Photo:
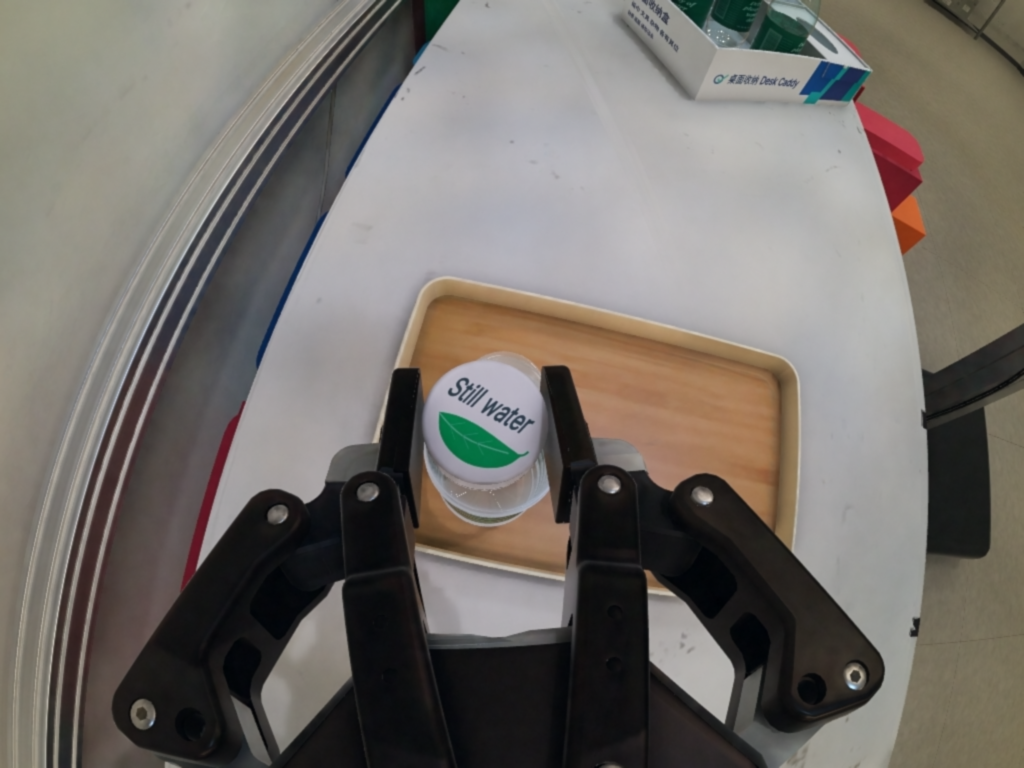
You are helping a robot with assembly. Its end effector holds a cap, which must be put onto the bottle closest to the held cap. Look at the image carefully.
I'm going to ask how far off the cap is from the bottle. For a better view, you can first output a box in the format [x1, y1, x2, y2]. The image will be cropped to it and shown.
[380, 330, 690, 640]
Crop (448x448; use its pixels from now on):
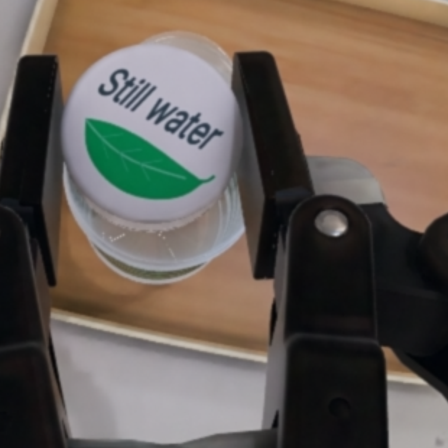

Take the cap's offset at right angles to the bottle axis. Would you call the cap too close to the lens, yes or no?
Yes

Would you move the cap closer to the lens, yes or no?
No

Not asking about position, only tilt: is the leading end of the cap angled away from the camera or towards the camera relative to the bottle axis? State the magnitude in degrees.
Away, 4°

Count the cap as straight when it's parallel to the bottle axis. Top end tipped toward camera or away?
toward

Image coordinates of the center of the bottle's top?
(179, 87)

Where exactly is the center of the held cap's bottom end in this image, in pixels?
(150, 146)

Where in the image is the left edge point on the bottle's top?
(117, 77)

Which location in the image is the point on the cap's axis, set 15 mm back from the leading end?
(151, 130)

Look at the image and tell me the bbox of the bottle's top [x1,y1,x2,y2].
[116, 29, 241, 147]

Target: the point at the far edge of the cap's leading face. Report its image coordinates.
(162, 64)

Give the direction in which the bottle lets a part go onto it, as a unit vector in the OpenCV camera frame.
[-0.07, 0.33, 0.94]

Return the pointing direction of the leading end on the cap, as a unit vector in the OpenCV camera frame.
[-0.07, 0.27, 0.96]

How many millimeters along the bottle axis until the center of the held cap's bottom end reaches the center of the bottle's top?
5.6 mm

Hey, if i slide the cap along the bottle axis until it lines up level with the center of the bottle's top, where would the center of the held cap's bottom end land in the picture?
(150, 153)
